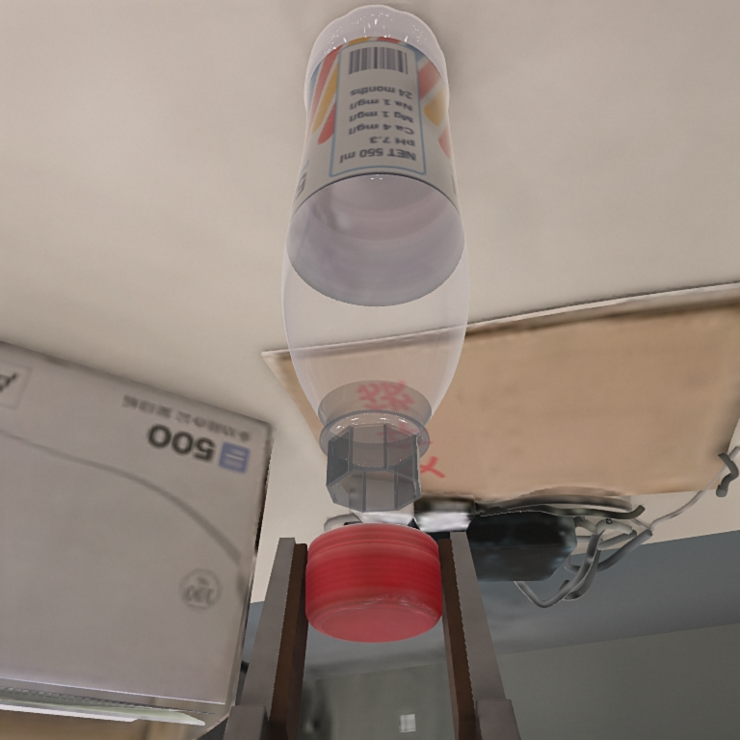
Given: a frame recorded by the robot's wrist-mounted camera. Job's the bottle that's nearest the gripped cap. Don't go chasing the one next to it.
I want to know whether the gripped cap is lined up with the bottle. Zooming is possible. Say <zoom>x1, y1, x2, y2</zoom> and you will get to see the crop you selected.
<zoom>250, 340, 530, 620</zoom>
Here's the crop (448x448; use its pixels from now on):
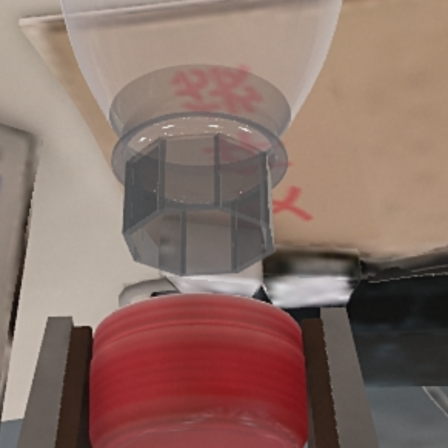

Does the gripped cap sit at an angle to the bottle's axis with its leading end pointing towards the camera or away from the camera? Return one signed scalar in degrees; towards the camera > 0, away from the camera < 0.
0

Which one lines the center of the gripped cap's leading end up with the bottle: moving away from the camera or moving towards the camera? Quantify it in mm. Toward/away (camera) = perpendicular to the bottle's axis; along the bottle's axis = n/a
10 mm away
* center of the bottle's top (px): x=199, y=242
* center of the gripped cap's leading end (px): x=197, y=336
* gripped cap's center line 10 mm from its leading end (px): x=198, y=401
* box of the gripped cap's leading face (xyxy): [94, 291, 301, 375]
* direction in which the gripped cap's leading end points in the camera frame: [-0.01, -0.79, 0.61]
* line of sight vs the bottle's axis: 63°
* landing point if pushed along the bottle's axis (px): x=198, y=213
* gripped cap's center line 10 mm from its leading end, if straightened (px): x=197, y=401
